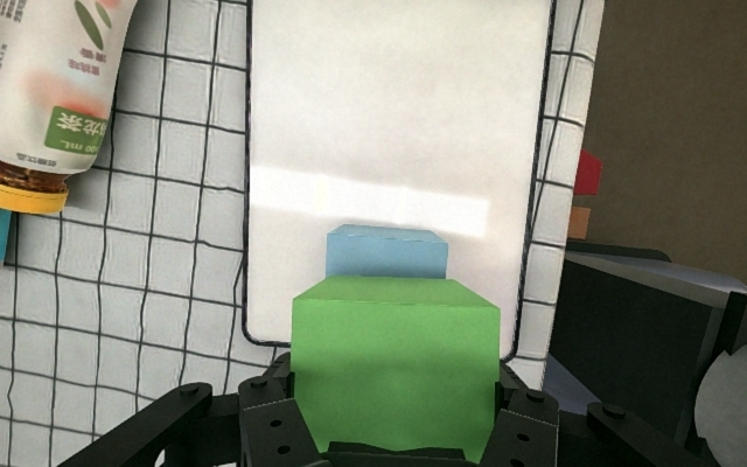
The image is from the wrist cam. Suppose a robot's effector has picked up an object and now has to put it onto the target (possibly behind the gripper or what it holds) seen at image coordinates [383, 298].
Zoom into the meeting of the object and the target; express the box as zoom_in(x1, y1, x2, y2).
zoom_in(220, 107, 580, 467)
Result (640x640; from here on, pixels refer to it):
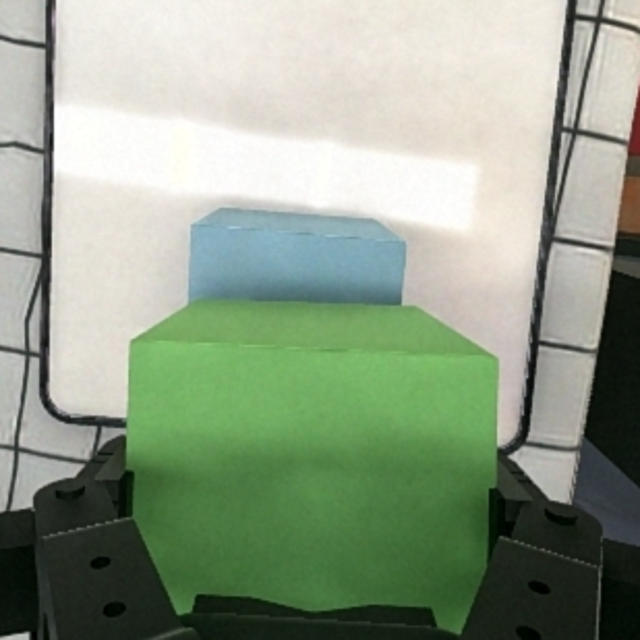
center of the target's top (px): (290, 339)
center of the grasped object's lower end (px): (303, 411)
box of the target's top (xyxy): [177, 222, 410, 452]
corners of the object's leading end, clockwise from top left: (196, 297), (418, 305), (413, 527), (189, 515)
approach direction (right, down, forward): [0.04, -0.11, 0.99]
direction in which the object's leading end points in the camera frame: [0.05, 0.02, 1.00]
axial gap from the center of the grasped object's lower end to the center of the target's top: 5.3 mm
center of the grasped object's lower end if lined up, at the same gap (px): (290, 344)
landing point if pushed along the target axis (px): (303, 404)

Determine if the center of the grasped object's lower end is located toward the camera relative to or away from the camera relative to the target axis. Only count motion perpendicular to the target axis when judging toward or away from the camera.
away

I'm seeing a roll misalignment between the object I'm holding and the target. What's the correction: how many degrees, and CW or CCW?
3° CW

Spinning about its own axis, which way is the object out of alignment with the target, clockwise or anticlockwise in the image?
It's out anticlockwise.

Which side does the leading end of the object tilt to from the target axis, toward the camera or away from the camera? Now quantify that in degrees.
away, 7 deg

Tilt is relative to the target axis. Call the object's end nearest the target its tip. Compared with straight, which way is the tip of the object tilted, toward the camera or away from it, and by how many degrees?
Away from the camera, 7°
